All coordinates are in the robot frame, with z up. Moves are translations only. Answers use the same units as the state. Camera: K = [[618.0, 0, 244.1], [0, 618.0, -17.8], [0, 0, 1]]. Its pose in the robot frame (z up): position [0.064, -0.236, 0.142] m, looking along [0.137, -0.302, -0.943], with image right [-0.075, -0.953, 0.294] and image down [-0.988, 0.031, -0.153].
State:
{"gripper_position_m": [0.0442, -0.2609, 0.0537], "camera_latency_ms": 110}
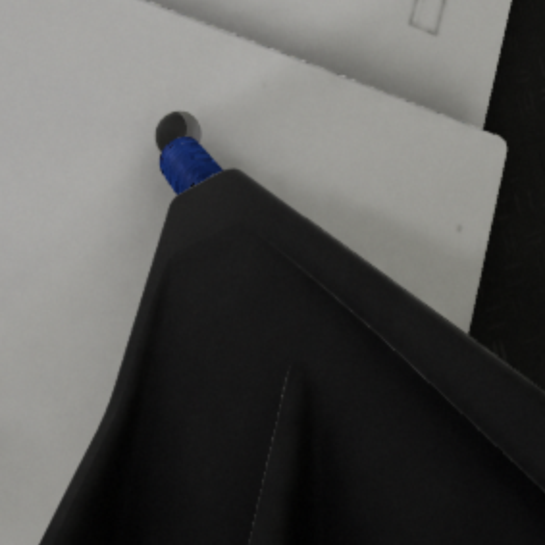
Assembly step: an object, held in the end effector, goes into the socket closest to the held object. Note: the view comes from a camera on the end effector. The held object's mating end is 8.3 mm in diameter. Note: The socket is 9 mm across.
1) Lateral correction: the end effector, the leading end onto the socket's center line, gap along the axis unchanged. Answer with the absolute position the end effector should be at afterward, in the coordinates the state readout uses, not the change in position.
[0.0470, -0.2631, 0.0537]
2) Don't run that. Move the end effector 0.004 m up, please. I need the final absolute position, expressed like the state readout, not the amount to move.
[0.0442, -0.2609, 0.0577]
